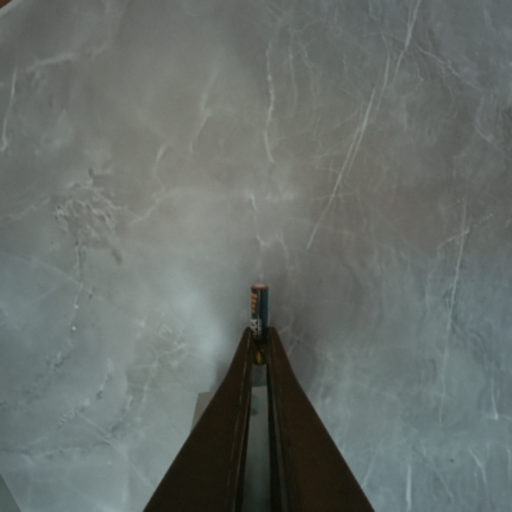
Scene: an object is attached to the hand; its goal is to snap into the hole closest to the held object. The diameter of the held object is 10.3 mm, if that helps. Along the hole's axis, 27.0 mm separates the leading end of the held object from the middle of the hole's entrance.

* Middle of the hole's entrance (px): (251, 404)
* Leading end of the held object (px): (259, 360)
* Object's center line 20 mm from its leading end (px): (259, 328)
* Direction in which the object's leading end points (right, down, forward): [0.00, 0.99, 0.13]
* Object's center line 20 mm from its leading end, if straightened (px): (260, 332)
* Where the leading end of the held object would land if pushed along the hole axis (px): (258, 394)

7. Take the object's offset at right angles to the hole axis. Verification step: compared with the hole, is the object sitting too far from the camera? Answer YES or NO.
YES

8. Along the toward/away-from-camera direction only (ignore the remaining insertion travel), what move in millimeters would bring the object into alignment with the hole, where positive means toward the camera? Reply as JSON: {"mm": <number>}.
{"mm": 5.4}

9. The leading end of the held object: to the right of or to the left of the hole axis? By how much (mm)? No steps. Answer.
Right, 4.4 mm

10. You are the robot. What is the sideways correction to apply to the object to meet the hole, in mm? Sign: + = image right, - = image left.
-4.4 mm

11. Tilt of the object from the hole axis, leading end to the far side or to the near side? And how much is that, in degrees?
Near side, 9°
